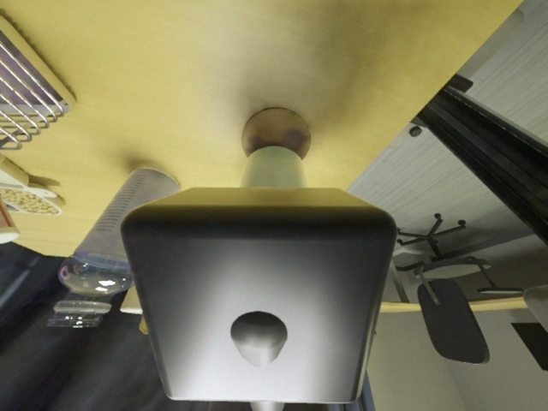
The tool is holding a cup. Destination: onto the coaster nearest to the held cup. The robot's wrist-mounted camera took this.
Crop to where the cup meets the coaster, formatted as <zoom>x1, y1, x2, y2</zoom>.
<zoom>200, 50, 360, 210</zoom>
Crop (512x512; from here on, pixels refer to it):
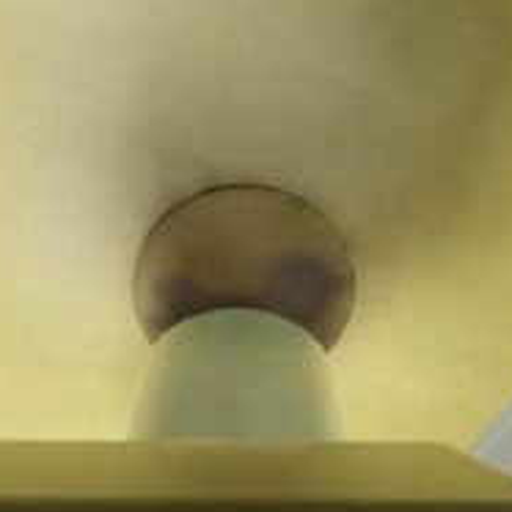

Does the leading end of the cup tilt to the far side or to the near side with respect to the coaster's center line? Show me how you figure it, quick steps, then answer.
Leading end at (237, 395)
20 mm back along its center line: (236, 428)
If it were straight, that would be at (236, 431)
The difference has a component of 2.8 px to the near side
At about 1.8 px/mm, that's 2.8 / 1.8 = 1.6 mm
Its back end leans asin(1.6 / 20) = 5° that way, so its leading end points to the far side
Answer: far side

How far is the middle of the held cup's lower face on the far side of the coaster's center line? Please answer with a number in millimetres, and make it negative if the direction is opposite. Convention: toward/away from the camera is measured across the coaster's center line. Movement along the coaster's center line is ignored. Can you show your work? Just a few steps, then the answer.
Leading end at (237, 395), coaster at (243, 306)
Gap along the axis ≈ 26.5 mm
Pushed straight on, it lands at (237, 354)
Its miss has a component of 48.1 px to the far side
Scale that way ≈ 2.01 px/mm
Offset = 48.1 / 2.01 = 23.9 mm
Answer: 23.9

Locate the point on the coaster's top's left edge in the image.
(131, 304)

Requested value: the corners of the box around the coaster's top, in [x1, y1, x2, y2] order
[130, 188, 355, 389]

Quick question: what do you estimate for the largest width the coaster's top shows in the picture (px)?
226

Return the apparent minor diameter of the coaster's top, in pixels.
200

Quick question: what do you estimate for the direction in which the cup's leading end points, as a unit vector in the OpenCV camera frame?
[0.01, -0.76, 0.65]
